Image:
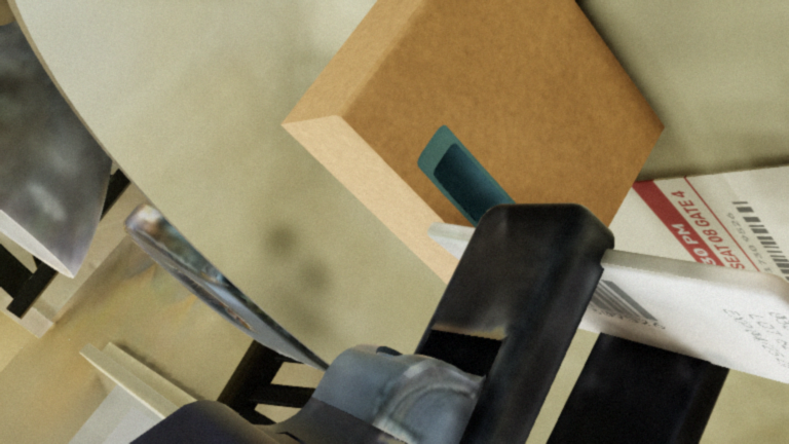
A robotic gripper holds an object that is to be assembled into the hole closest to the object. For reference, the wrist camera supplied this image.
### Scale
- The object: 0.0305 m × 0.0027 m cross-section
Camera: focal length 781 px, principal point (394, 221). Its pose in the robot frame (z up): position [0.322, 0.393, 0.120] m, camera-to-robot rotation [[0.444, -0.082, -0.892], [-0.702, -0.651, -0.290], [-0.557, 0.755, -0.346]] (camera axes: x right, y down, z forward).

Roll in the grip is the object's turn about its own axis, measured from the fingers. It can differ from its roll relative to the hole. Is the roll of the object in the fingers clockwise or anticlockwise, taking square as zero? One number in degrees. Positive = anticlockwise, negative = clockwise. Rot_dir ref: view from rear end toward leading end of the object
+1
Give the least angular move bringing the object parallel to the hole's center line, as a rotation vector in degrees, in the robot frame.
[1, 4, 1]
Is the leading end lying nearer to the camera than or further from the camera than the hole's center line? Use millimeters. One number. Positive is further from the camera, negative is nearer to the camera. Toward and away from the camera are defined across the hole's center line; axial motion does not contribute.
-8.4
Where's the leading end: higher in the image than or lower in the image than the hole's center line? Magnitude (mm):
10.2 mm lower
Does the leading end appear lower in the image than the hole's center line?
Yes
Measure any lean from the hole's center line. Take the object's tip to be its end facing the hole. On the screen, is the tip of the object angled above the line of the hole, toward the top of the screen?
Yes
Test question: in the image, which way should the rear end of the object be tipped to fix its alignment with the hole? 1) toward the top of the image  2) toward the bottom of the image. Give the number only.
1
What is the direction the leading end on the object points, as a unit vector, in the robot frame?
[-0.98, 0.18, -0.07]
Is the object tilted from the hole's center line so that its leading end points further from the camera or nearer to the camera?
Further
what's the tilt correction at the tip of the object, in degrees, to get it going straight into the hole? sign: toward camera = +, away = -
+2°
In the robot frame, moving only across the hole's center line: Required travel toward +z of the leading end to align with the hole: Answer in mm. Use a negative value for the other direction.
-13.2
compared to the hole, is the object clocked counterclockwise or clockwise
counterclockwise
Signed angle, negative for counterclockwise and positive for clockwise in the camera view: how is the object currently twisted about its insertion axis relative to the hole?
-6°
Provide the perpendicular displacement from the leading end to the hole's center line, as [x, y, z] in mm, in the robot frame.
[-0.1, -0.7, -13.2]
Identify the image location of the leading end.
(480, 269)
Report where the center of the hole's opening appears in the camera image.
(498, 217)
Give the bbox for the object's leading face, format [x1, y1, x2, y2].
[421, 219, 533, 315]
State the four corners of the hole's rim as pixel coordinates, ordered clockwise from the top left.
(453, 140), (558, 255), (539, 288), (430, 174)
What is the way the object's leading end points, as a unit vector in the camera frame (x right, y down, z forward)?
[-0.52, -0.09, 0.85]
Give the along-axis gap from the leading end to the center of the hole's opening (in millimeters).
5.7
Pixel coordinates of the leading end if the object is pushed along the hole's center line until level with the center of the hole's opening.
(461, 267)
